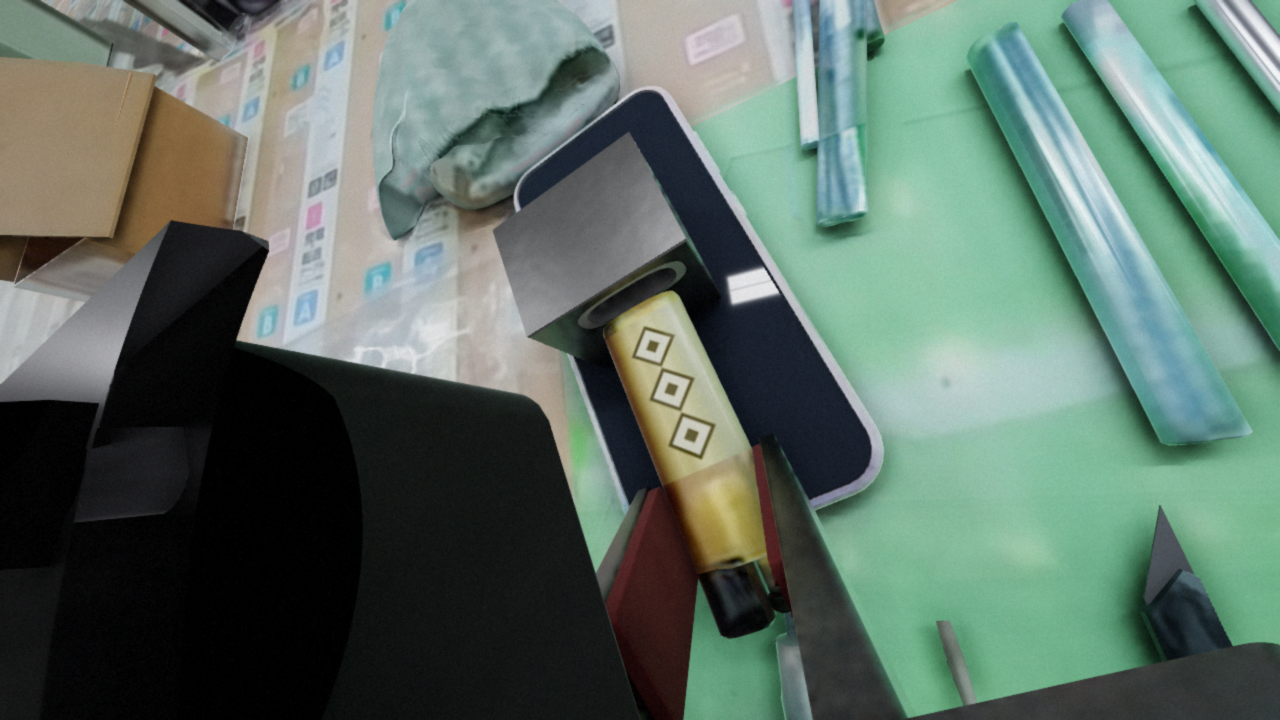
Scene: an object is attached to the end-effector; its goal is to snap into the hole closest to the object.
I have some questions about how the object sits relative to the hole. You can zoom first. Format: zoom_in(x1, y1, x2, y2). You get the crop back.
zoom_in(430, 140, 920, 630)
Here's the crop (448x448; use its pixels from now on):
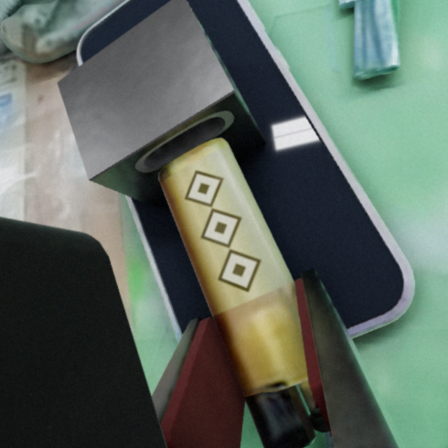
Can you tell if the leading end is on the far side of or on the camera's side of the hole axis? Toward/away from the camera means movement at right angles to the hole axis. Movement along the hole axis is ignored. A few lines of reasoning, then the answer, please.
Leading end at (190, 156), hole at (184, 143)
Gap along the axis ≈ 1.7 mm
Pushed straight in, it lands at (188, 151)
Its miss has a component of 9.0 px away from the camera
Scale that way ≈ 1.59 px/mm
Offset = 9.0 / 1.59 = 5.7 mm
So: far side
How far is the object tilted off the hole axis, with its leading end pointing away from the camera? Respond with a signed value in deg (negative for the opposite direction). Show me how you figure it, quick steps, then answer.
If it were straight, the object would be seen about 63° from end-on
It's seen about 65° from end-on
Its tail end leans 65 - 63 = 2° away from the camera, so its leading end points towards the camera
So: -2
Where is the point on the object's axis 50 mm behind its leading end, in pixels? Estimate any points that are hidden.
(258, 313)
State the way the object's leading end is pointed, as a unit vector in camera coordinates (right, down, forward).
[-0.37, -0.88, 0.32]
